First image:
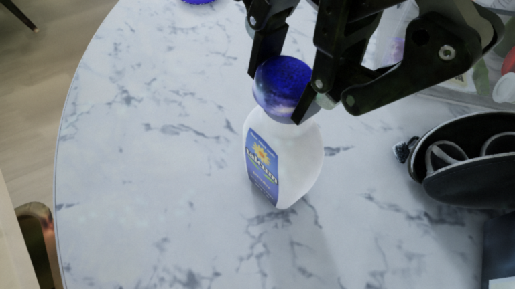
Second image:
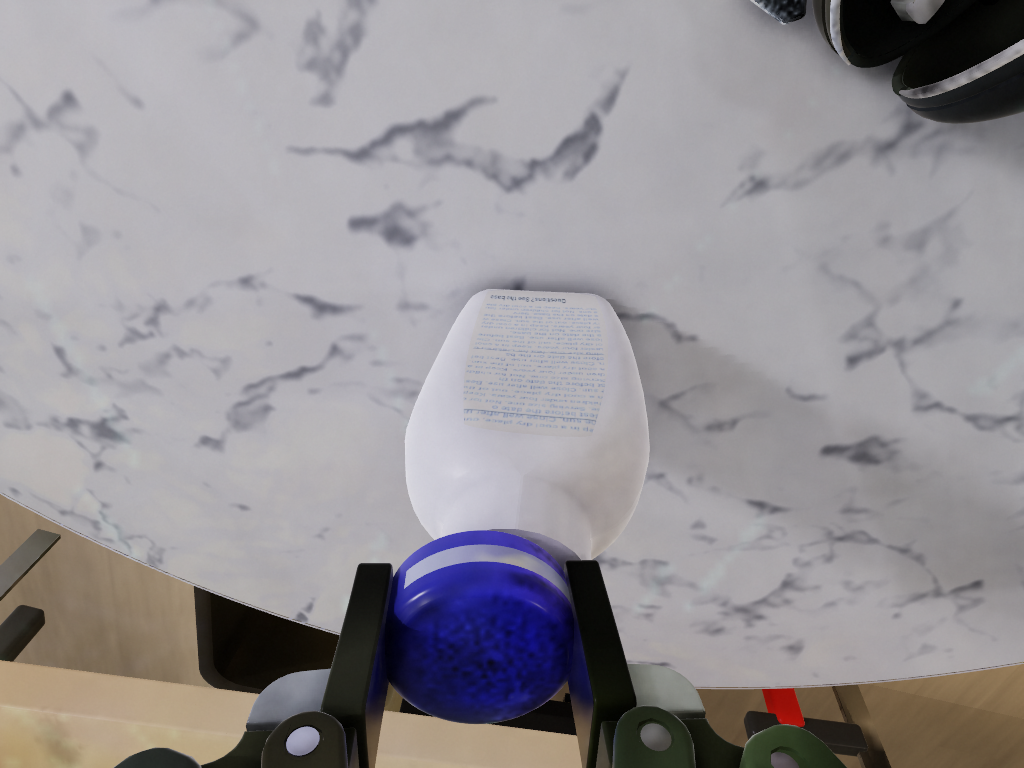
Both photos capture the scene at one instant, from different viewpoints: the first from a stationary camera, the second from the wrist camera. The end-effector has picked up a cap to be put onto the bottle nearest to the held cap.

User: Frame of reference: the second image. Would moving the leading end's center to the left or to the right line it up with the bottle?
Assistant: right
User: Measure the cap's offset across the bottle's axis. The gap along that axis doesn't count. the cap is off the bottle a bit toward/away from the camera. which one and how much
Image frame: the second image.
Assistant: away, 1 mm
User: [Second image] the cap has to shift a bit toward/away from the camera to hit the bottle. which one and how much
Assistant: toward, 1 mm
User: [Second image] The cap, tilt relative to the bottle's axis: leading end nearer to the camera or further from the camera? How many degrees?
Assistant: further, 6.9 deg
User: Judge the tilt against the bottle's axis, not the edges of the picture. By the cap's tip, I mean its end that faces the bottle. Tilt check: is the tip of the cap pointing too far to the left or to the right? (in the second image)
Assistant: left
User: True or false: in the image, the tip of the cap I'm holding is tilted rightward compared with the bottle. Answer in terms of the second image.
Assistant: False
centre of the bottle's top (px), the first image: x=288, y=101
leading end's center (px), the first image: x=281, y=92
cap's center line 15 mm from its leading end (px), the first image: x=287, y=77
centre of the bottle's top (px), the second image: x=511, y=590
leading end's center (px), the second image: x=479, y=603
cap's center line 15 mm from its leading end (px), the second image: x=479, y=657
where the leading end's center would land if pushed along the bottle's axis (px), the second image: x=481, y=589
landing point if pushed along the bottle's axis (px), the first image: x=281, y=96
